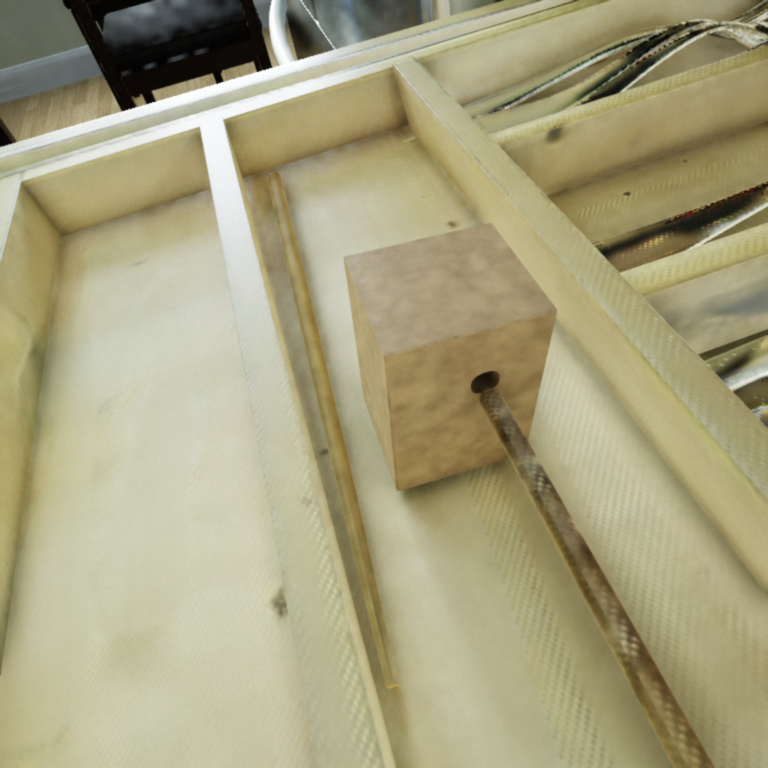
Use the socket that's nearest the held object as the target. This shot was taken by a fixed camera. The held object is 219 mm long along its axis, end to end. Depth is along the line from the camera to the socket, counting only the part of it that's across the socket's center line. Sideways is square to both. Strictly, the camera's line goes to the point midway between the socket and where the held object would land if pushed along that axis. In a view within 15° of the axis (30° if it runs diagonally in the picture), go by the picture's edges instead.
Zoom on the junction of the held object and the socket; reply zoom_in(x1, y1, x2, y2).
zoom_in(410, 360, 550, 500)
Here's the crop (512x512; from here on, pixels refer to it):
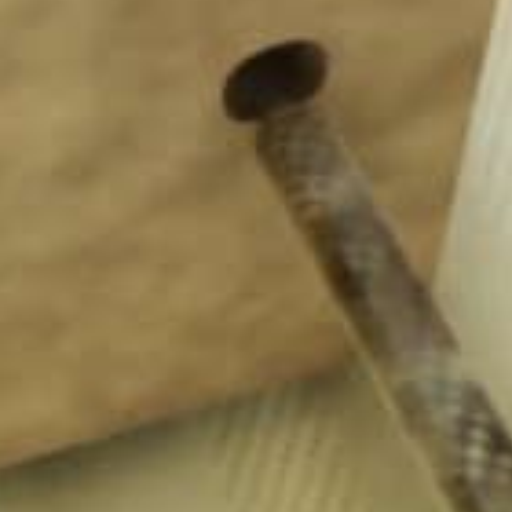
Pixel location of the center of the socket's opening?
[275, 81]
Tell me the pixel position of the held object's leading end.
[285, 125]
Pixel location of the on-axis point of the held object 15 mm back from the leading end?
[384, 304]
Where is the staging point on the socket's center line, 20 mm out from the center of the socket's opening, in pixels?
[411, 327]
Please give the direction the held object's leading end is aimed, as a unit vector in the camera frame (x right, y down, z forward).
[-0.28, -0.71, 0.65]
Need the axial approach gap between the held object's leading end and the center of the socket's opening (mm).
1.5
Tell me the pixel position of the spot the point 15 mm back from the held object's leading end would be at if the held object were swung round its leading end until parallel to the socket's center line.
[385, 305]
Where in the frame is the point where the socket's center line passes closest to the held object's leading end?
[284, 98]
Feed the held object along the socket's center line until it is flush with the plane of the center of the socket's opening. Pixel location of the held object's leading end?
[276, 108]
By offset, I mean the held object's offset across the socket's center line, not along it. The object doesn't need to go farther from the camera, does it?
No, it doesn't.
